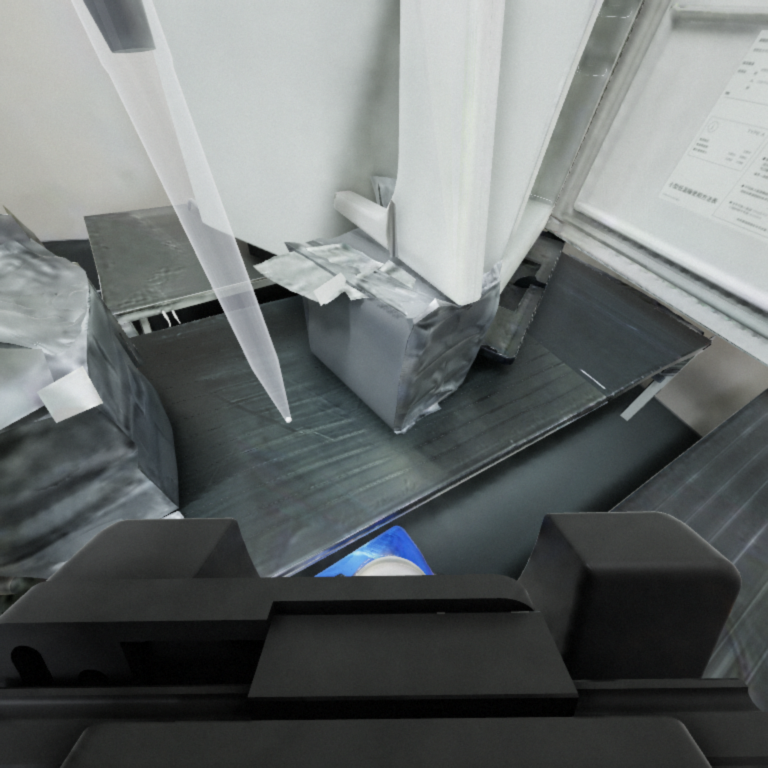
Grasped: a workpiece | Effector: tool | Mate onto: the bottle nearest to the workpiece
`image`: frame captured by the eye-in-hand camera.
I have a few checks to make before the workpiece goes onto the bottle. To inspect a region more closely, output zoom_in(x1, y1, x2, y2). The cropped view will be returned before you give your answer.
zoom_in(270, 490, 540, 760)
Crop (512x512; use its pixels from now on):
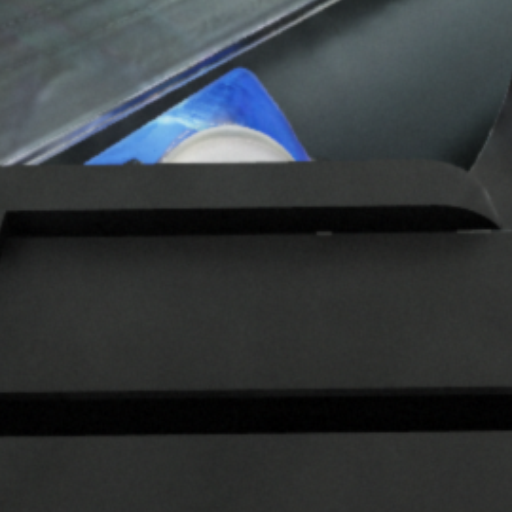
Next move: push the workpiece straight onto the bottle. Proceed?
Not yet. Tilt the workpiece's tail end 5° right and 19° toward the top of the picture, pivoting on its lower end. Move the workpiece 2 mm left and 10 mm toward the top of the picture. Then slide it straight on.
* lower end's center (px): (230, 222)
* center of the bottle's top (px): (215, 187)
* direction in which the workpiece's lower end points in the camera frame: [0.01, 0.40, 0.92]
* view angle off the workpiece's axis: 10°
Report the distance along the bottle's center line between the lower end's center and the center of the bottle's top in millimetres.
Unclear when looking along the axis: about 0 to 19 mm. A look from the side would help.
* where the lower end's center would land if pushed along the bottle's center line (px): (224, 233)
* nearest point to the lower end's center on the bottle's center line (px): (220, 173)
